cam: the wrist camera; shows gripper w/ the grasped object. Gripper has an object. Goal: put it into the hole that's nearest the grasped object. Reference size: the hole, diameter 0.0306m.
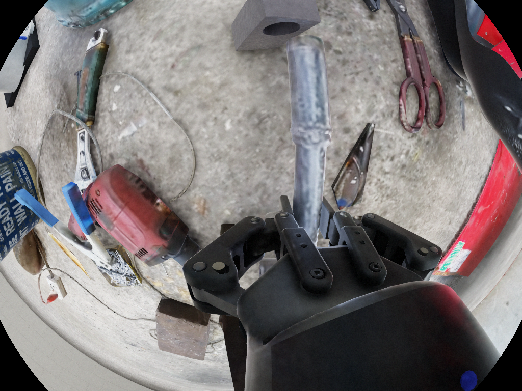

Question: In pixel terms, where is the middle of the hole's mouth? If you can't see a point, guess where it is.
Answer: [281, 29]
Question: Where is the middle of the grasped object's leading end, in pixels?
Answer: [304, 43]
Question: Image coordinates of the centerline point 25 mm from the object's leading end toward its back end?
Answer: [307, 71]
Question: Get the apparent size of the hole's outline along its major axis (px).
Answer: 39
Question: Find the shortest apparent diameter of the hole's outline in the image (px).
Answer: 13
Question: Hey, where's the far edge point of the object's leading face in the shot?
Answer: [305, 51]
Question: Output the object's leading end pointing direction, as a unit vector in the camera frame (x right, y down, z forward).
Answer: [-0.05, -0.97, -0.24]
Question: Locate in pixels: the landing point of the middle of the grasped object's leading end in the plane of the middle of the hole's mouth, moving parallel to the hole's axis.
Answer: [301, 26]
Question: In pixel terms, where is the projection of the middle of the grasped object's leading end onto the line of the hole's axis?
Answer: [285, 46]
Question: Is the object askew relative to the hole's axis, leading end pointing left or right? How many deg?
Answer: 4° right
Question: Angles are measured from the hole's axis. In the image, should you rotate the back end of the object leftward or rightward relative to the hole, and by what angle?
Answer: Rightward, 4°
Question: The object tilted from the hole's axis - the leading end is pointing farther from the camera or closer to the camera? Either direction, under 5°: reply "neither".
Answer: farther
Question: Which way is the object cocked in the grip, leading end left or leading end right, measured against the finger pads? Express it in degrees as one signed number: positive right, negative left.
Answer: -3
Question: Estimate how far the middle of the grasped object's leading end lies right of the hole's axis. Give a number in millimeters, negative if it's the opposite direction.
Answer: 16
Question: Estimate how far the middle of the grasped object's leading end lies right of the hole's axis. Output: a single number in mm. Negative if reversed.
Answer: 16
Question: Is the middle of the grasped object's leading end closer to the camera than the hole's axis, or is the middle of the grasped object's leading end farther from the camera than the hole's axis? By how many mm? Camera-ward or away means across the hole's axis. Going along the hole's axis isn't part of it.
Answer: Unclear from this view: probably between 7 mm closer and 3 mm farther. A closer look or another angle would help.
